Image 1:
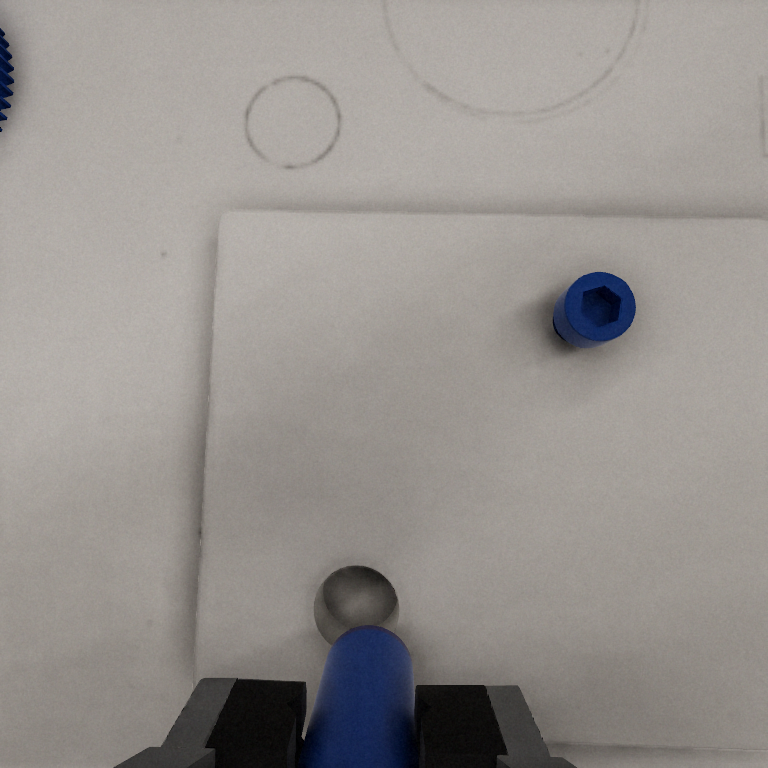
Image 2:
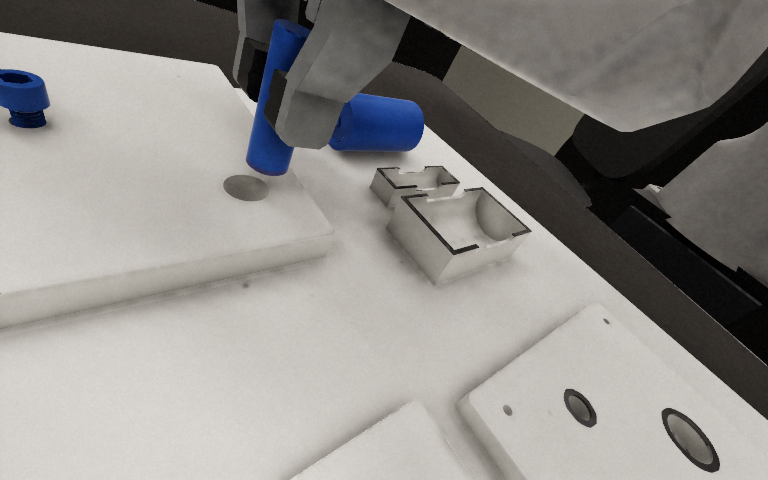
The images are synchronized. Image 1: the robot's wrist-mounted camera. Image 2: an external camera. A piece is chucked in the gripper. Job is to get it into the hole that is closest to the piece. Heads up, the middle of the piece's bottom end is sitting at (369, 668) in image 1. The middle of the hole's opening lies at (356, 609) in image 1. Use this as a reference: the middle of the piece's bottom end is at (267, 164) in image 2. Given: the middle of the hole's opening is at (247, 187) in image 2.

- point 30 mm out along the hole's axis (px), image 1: (341, 672)
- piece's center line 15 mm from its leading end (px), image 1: (364, 714)
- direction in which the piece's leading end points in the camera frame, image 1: [0.02, 0.03, 1.00]
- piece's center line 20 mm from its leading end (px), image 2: (278, 118)
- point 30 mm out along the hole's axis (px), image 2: (256, 115)
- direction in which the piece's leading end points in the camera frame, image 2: [-0.40, 0.72, 0.56]
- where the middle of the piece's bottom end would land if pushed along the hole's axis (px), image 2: (264, 181)
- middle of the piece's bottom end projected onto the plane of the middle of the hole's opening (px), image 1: (371, 651)
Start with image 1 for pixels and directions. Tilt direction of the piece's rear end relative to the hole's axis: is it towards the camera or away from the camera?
away
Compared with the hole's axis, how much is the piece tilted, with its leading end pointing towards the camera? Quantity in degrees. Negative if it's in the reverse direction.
4
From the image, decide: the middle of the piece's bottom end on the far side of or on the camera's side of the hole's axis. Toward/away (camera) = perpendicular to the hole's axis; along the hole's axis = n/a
far side
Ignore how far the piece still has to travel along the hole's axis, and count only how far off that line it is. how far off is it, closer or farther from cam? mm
farther, 7 mm
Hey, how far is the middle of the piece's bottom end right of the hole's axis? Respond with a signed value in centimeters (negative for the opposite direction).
0.4
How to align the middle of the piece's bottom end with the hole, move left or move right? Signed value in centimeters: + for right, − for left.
-0.4
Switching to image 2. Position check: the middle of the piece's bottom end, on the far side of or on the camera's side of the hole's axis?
far side
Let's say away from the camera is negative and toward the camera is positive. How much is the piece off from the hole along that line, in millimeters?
-6 mm
